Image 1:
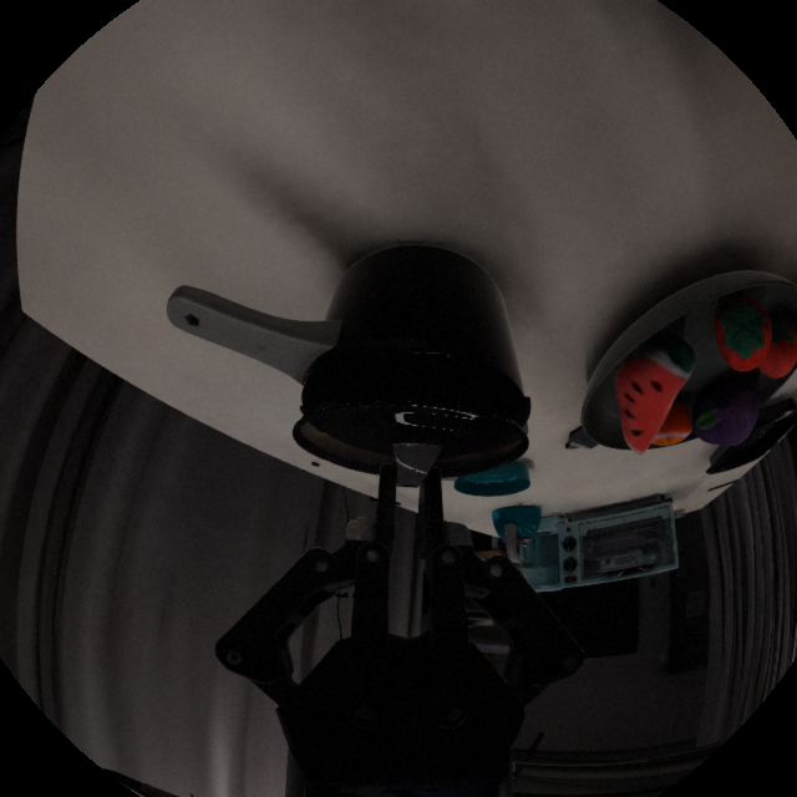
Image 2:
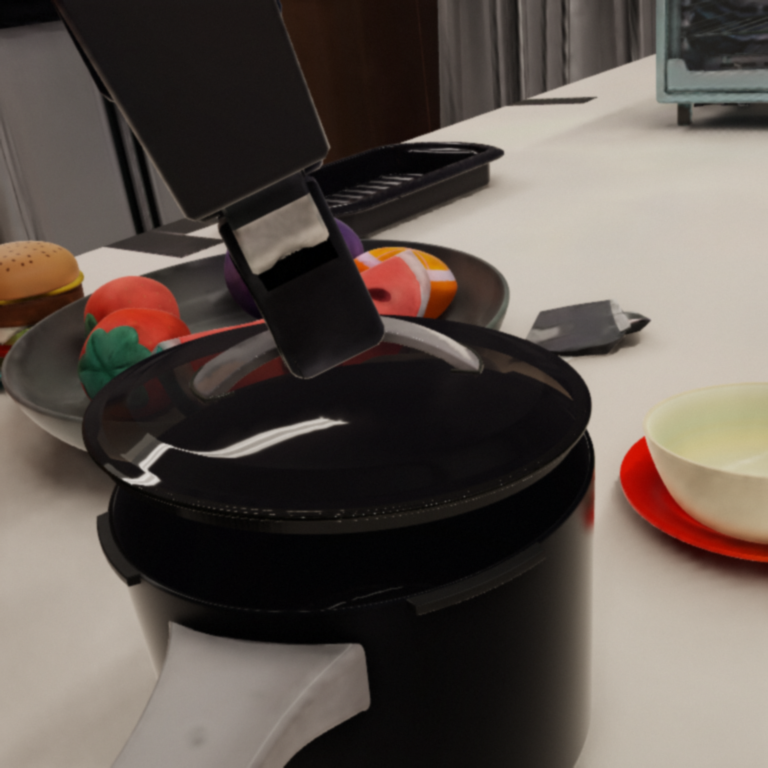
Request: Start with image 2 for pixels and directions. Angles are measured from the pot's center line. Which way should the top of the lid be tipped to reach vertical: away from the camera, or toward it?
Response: toward
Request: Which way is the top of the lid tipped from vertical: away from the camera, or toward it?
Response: away
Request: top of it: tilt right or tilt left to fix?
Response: left
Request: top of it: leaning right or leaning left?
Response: right
